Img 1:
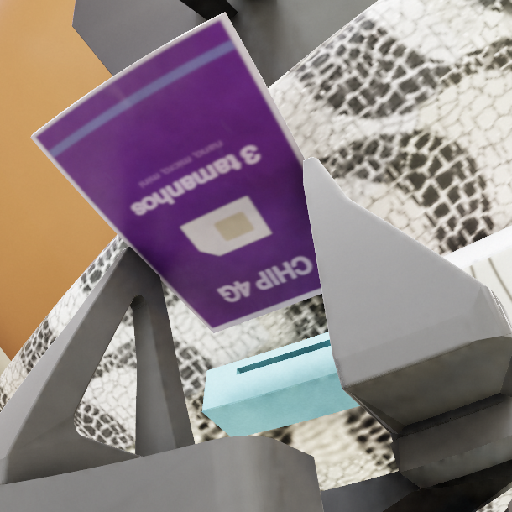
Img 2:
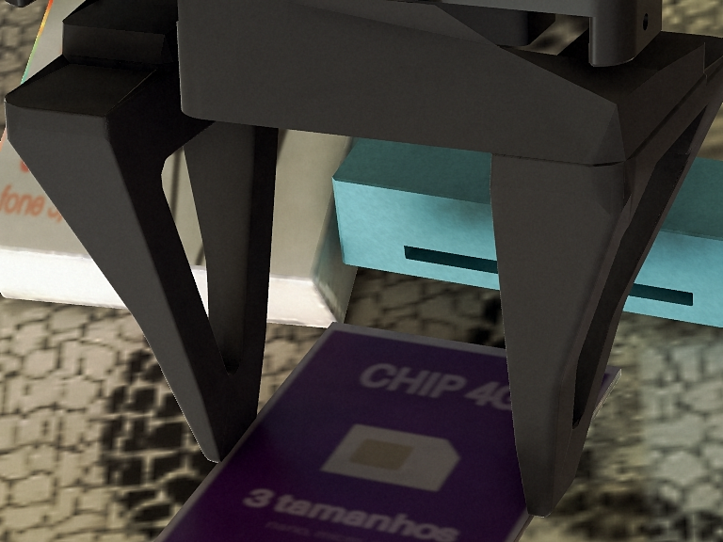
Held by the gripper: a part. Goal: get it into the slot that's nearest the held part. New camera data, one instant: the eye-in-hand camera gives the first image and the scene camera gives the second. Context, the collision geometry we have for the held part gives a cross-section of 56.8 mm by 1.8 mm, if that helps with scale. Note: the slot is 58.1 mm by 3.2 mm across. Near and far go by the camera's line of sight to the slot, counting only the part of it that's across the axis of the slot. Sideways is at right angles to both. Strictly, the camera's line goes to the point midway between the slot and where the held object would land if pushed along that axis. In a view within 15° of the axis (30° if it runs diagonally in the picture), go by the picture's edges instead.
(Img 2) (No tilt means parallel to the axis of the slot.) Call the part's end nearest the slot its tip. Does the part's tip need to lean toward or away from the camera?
It needs to lean toward the camera.
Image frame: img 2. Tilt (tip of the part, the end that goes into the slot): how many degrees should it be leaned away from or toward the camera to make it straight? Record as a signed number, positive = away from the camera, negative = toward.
-6°
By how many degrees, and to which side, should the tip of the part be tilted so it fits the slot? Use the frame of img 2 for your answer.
3° to the left
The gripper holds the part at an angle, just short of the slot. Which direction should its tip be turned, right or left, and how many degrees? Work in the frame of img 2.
Left, 3 degrees
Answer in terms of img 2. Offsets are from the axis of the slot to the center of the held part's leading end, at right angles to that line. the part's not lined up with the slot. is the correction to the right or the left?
to the right
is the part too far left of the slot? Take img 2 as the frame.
yes
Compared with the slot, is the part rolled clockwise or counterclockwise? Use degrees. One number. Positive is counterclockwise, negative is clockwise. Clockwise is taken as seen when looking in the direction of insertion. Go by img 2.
1
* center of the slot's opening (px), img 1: (302, 351)
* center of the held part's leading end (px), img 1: (285, 305)
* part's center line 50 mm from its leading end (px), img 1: (206, 199)
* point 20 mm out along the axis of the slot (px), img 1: (279, 318)
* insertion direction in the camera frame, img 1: [0.41, 0.66, 0.63]
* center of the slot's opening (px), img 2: (545, 275)
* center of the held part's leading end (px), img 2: (474, 348)
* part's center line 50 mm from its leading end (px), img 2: (367, 497)
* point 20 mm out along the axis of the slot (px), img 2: (509, 337)
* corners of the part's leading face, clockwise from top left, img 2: (332, 321), (621, 367), (621, 375), (333, 329)
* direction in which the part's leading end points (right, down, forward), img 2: [0.39, -0.48, 0.78]
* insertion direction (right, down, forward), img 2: [0.39, -0.57, 0.72]
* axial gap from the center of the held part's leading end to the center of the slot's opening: 25.8 mm
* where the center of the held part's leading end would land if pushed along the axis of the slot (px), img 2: (521, 268)
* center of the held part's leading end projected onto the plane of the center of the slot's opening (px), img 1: (314, 349)
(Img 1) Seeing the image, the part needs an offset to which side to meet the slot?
The left
